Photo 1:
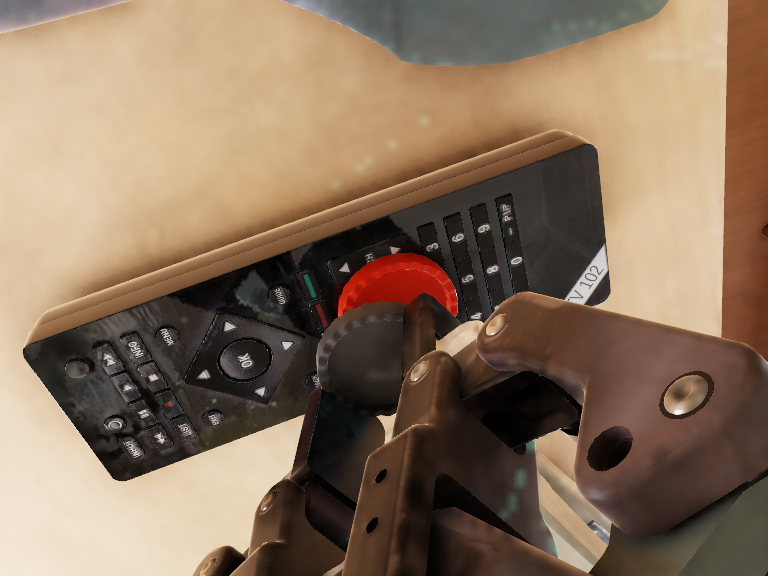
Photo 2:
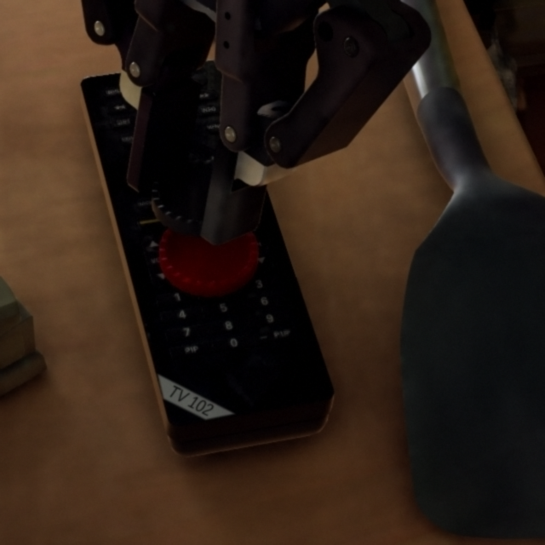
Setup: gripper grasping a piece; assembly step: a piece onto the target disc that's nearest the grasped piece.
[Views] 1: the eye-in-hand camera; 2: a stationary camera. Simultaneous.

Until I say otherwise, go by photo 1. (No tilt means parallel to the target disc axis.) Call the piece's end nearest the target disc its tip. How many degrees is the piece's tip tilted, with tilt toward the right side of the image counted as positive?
7°
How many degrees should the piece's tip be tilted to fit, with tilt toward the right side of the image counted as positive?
-7°
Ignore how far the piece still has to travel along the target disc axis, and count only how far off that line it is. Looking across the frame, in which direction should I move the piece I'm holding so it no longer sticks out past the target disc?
To the right.
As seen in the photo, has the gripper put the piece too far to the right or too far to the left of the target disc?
It has put it too far to the left.
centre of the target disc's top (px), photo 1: [401, 315]
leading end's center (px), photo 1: [380, 353]
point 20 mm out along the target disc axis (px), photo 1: [421, 358]
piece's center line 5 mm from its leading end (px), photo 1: [382, 365]
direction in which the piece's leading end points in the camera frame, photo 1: [-0.12, -0.53, 0.84]
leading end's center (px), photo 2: [201, 205]
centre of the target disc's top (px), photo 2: [208, 248]
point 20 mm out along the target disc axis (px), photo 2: [210, 207]
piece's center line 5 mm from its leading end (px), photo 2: [201, 193]
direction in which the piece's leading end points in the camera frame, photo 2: [-0.03, 0.73, 0.68]
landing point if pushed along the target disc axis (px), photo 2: [201, 228]
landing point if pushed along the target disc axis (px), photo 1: [370, 329]
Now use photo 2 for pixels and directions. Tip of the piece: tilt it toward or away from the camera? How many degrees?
Away, 7°
